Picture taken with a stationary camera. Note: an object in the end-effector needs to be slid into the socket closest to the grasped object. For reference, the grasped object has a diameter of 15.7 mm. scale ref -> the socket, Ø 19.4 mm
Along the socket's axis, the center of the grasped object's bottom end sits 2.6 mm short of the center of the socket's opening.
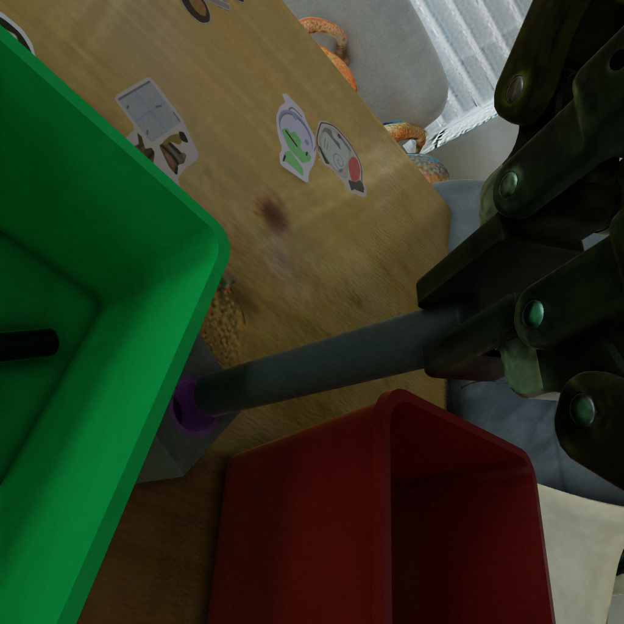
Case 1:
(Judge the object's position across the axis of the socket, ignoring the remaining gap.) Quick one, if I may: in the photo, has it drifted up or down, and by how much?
Up, 2.0 mm
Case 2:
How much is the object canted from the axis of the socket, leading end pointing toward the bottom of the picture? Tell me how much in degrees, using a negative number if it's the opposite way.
-0.9
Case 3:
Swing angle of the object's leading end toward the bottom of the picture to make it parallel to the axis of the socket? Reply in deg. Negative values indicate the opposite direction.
0.9
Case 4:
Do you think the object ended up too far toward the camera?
No
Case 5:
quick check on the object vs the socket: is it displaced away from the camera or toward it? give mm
away from the camera, 4.6 mm
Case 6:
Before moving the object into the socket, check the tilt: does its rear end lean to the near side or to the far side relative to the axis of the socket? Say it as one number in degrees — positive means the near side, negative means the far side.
-1.5
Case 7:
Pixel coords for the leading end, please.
[208, 396]
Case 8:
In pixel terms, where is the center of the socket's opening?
[195, 405]
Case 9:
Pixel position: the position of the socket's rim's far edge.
[215, 399]
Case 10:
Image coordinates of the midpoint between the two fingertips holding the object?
[452, 331]
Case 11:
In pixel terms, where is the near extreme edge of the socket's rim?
[173, 411]
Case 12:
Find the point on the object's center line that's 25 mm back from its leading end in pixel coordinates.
[255, 383]
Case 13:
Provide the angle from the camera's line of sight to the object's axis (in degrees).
40.9 deg
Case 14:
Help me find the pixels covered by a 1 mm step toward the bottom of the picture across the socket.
2.7
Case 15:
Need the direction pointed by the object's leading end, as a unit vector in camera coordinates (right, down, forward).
[-0.76, 0.27, 0.59]
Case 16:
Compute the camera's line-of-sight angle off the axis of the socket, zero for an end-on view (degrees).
37.9 deg
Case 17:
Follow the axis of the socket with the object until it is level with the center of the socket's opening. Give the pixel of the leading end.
[203, 397]
